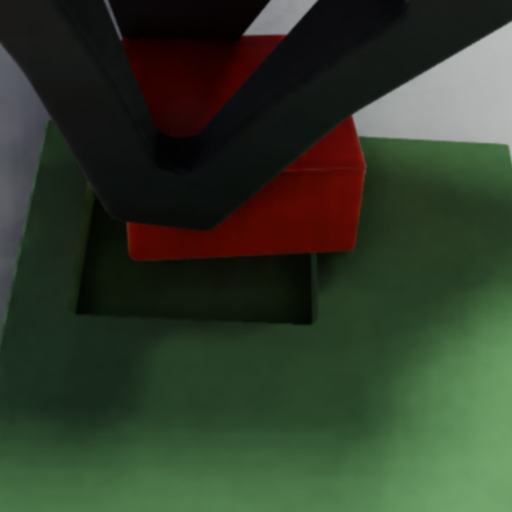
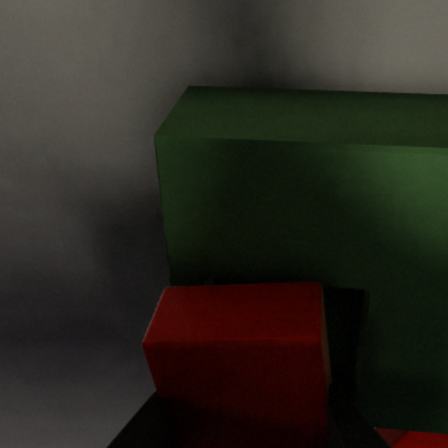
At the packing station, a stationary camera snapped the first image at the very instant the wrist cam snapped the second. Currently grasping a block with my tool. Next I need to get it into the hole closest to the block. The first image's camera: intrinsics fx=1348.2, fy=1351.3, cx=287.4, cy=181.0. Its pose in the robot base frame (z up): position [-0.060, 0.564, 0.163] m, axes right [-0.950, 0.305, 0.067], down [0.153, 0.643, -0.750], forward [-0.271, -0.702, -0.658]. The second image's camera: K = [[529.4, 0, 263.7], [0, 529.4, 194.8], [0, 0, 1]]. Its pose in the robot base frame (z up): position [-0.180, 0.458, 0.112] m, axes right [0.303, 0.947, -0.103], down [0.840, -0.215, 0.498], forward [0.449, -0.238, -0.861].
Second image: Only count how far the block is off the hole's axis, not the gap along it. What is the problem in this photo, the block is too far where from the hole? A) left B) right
A
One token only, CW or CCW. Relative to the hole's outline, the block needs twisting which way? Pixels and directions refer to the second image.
CW
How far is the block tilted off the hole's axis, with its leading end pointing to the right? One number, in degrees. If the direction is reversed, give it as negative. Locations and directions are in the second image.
0
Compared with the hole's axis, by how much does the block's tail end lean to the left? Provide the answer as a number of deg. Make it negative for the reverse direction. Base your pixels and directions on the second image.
0
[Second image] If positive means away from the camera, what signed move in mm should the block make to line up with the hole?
+3.9 mm
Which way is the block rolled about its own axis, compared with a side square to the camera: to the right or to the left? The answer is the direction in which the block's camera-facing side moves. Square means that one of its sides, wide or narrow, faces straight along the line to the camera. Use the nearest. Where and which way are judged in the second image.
left
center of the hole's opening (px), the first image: (198, 232)
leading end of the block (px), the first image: (232, 182)
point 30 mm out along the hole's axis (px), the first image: (204, 64)
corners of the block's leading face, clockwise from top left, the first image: (119, 118), (322, 112), (357, 253), (129, 264)
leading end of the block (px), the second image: (251, 341)
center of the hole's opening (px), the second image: (284, 345)
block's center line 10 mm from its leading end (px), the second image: (245, 380)
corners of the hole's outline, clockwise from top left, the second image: (202, 278), (371, 289), (356, 404), (211, 391)
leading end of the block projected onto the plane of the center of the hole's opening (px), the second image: (254, 327)
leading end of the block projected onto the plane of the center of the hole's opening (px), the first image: (231, 203)
